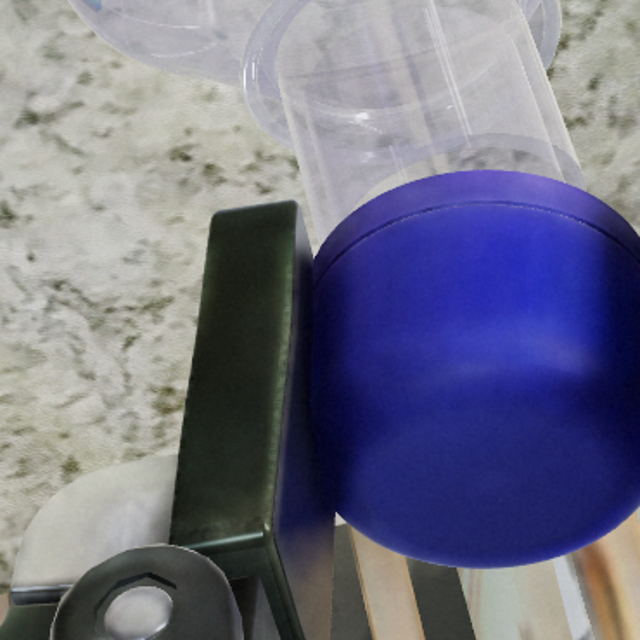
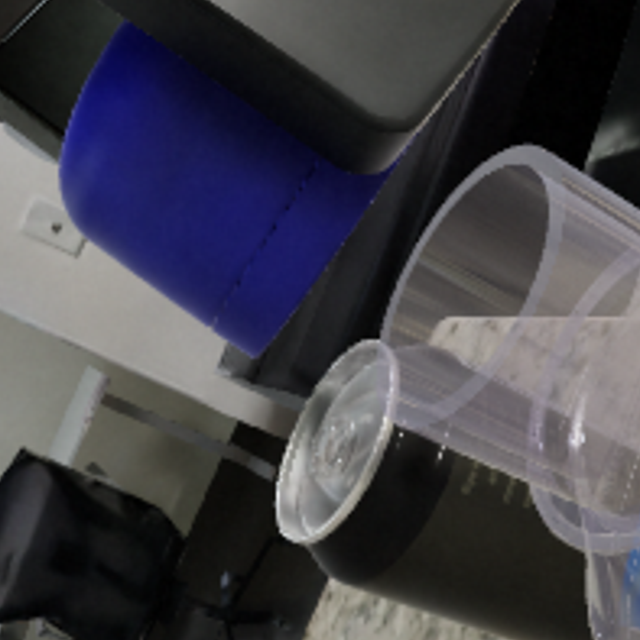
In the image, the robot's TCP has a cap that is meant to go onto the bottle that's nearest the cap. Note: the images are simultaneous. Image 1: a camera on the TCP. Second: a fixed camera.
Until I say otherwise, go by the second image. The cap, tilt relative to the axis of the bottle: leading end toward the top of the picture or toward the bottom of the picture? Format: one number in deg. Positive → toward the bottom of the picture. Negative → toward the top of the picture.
+6
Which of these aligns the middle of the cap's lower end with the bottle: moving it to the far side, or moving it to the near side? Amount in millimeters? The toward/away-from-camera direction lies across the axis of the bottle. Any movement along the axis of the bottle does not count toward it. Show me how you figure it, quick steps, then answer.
The second image: leading end at [365, 196], bottle at [461, 282]
The first image: leading end at [480, 298], bottle at [454, 224]
Let g be the gap along the axis, d the offset away from the second image's camera, and s the offset downward in the second image
s ≈ -2.4 mm
In the second image it looks 9.6 mm out along the axis: 0.91 g + 0.42 d + 0.01 s = 9.6
In the first image it looks 0.2 mm across the axis (right is positive): -0.88 d - 0.47 s = 0.2
Solving: g = 10.1 mm, d = 1.1 mm
=> 1.1 mm to the near side
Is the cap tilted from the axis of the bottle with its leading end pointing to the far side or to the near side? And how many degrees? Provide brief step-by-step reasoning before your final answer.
If it were straight, the cap would be seen about 73° from end-on
It's seen about 88° from end-on
Its back end leans 88 - 73 = 15° to the far side, so its leading end points to the near side
=> 15° to the near side
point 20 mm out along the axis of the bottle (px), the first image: [511, 407]
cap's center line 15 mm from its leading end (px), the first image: [486, 430]
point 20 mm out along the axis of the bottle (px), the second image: [241, 167]
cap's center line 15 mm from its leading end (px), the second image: [205, 90]
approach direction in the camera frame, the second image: [0.87, 0.42, 0.25]
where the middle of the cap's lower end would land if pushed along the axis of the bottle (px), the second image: [470, 253]
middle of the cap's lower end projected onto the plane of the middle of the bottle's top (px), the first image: [451, 207]
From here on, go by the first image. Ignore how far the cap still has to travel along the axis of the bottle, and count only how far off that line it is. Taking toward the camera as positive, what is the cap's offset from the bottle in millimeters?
2.7 mm
